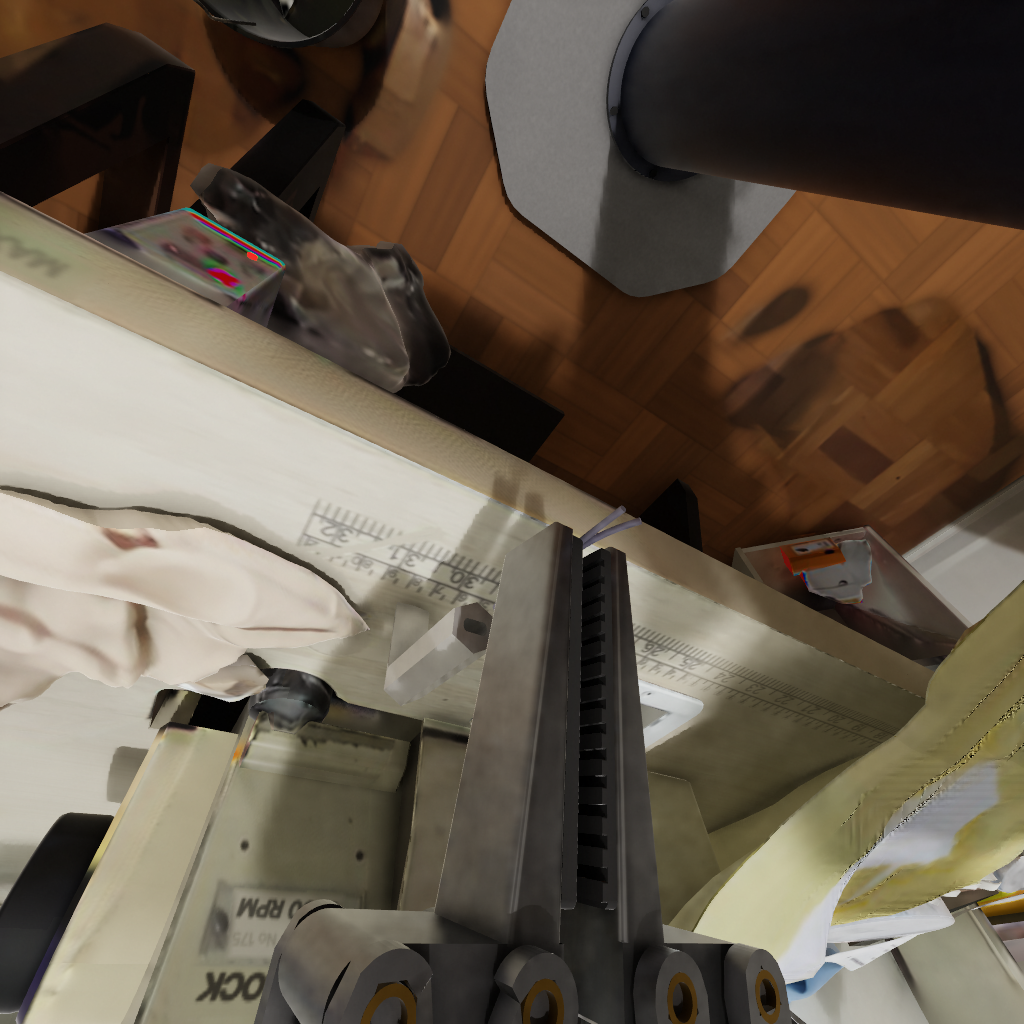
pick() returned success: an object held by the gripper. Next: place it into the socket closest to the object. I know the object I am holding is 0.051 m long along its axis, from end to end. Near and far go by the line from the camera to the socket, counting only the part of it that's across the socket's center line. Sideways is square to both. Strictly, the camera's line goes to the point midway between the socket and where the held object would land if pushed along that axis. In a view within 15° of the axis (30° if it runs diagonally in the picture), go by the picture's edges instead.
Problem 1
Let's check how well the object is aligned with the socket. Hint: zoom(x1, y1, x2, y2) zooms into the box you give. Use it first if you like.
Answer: zoom(430, 580, 530, 680)
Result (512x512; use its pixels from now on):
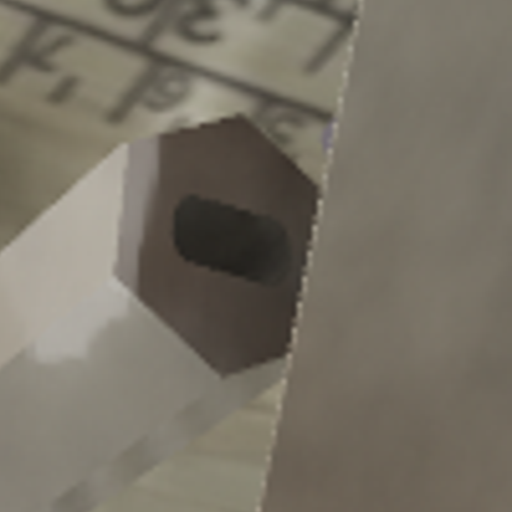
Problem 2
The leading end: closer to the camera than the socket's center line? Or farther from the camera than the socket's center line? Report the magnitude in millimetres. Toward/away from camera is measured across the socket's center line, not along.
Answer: 2 mm farther
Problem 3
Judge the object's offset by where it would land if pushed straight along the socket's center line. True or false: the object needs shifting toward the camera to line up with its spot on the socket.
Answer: True
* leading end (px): [341, 161]
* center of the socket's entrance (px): [232, 240]
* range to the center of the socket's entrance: 13.6 cm
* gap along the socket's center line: 9 mm
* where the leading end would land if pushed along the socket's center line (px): [262, 223]
